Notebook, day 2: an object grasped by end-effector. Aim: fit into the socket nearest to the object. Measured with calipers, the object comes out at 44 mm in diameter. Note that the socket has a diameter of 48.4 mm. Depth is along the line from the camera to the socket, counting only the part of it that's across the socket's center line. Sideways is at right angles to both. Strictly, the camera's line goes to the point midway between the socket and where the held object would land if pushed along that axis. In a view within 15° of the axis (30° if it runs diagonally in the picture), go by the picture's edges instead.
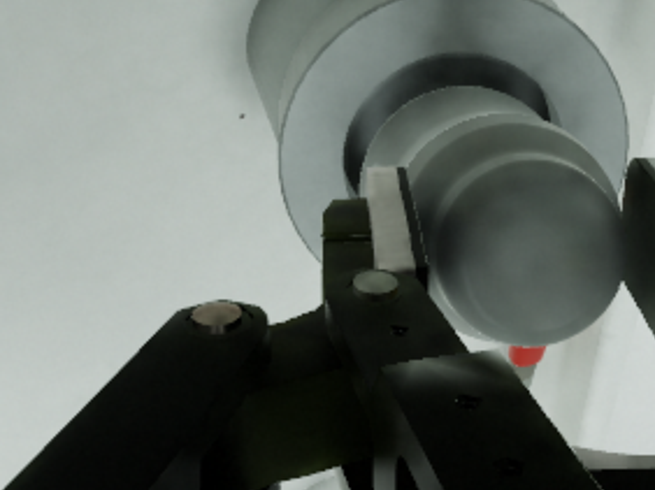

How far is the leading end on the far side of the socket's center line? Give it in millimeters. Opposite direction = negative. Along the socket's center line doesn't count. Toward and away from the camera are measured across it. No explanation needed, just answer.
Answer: 3.9
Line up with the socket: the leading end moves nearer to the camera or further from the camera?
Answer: Nearer
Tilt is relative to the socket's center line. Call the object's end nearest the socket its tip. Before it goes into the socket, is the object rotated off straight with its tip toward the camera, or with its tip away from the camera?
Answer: It's rotated with its tip away from the camera.
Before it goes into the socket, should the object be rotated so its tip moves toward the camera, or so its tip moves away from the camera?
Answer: It should be rotated so its tip moves toward the camera.
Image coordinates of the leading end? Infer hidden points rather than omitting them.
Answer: (462, 189)
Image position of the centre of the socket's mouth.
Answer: (453, 160)
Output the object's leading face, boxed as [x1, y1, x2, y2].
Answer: [359, 85, 565, 290]
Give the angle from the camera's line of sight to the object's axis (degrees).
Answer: 12°
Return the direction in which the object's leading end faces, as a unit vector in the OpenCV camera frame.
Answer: [-0.02, -0.14, 0.99]
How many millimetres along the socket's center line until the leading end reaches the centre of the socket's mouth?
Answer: 7.1 mm
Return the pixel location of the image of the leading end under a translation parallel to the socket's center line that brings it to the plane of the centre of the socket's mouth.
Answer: (457, 176)
